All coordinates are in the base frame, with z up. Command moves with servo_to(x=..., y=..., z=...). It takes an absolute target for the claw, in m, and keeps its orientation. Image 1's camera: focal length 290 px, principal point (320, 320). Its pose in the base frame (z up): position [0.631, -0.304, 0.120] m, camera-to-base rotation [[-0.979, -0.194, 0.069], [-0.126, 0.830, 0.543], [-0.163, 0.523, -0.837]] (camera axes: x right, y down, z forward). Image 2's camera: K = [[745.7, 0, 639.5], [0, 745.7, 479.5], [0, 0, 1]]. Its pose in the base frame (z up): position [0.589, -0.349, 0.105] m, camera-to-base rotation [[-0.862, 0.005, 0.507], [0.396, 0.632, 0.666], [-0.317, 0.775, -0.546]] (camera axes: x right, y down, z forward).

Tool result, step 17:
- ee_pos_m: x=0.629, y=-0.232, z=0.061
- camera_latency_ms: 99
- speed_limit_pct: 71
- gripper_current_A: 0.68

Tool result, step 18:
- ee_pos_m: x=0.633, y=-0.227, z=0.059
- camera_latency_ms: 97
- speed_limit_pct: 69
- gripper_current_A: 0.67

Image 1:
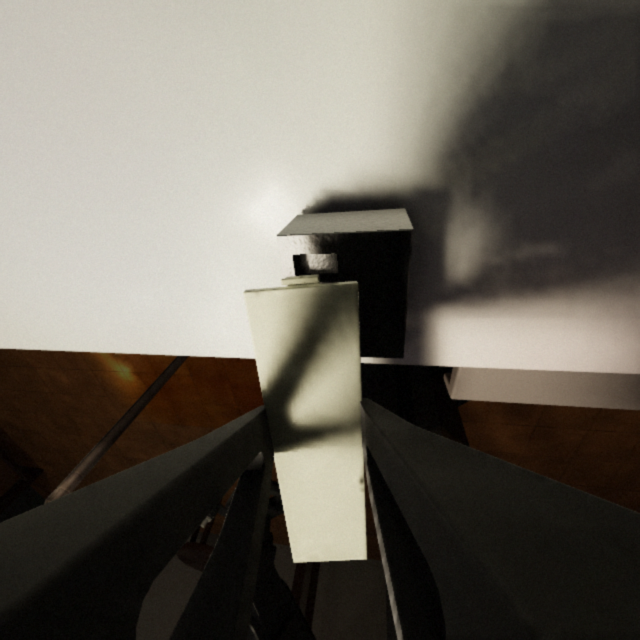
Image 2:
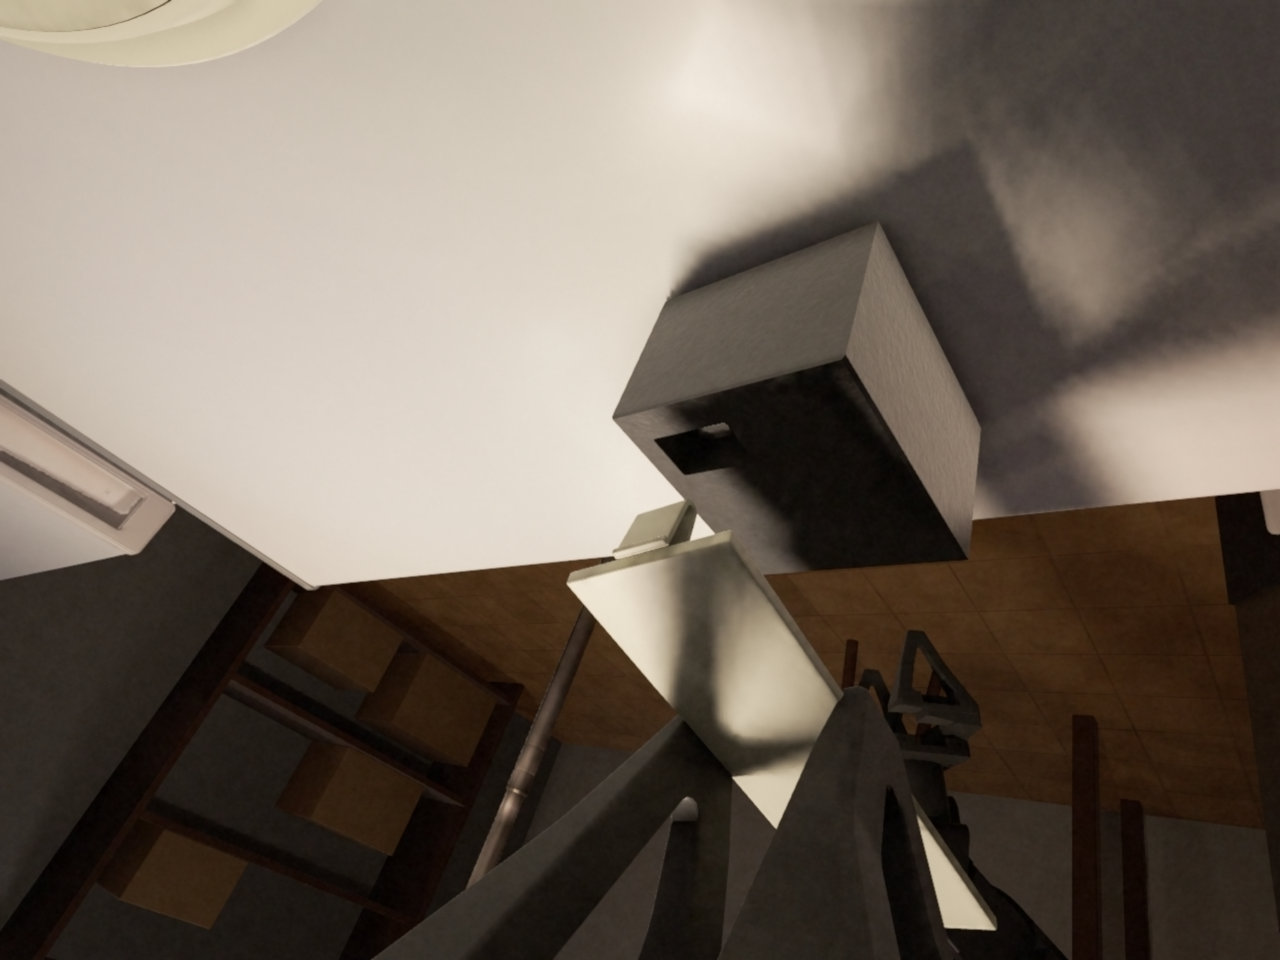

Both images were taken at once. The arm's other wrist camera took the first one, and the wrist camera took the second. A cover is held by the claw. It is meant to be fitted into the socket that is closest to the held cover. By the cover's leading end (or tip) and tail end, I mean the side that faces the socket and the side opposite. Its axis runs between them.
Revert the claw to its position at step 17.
servo_to(x=0.629, y=-0.232, z=0.061)

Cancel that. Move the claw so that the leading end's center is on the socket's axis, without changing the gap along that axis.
servo_to(x=0.632, y=-0.226, z=0.059)

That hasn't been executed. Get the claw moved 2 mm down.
servo_to(x=0.633, y=-0.227, z=0.057)
